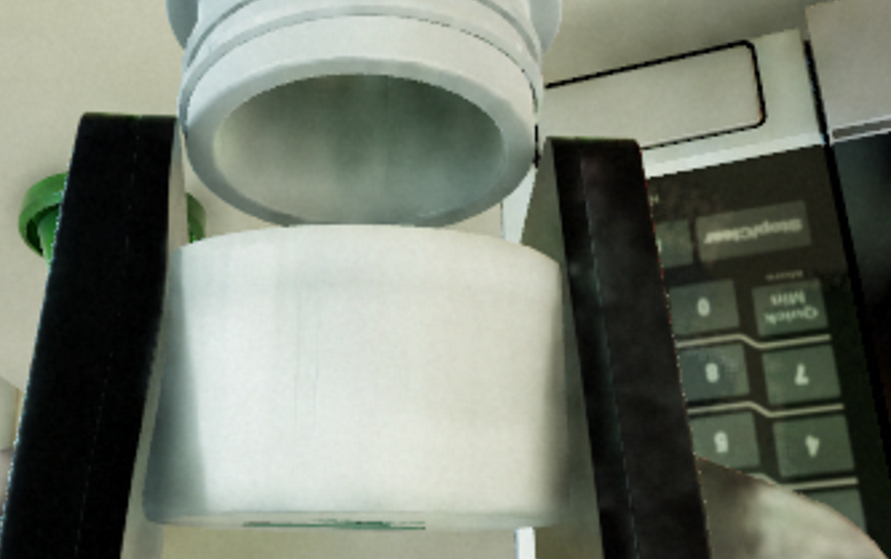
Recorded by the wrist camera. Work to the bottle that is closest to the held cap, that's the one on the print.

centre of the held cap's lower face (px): [360, 271]
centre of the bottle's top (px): [360, 158]
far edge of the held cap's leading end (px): [358, 310]
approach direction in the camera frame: [0.00, -0.82, 0.58]
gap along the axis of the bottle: 7 mm
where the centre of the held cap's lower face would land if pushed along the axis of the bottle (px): [362, 183]
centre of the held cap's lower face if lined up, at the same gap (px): [358, 247]
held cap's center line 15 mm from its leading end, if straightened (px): [355, 478]
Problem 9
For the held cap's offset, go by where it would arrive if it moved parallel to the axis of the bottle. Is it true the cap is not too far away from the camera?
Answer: No
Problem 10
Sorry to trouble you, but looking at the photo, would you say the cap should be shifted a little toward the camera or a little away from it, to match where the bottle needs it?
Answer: toward
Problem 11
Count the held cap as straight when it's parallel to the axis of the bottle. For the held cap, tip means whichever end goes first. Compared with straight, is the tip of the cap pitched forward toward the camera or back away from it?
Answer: The tip is pitched forward toward the camera.
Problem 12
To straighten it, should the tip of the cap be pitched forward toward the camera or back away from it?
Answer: The tip should be pitched back away from the camera.
